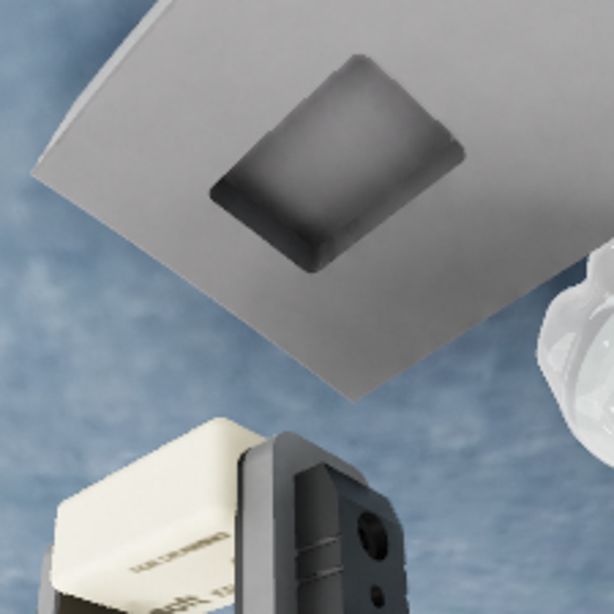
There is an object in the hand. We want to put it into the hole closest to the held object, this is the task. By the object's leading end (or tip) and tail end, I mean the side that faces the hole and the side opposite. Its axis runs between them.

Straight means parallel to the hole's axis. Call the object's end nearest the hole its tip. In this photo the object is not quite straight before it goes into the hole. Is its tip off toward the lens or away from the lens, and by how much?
Toward the lens, 10°

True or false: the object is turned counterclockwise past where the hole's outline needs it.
False

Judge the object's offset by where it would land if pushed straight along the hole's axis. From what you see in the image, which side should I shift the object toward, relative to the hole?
The right

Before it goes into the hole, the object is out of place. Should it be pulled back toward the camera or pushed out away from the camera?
Pulled back

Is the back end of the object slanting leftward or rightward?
It slants rightward.
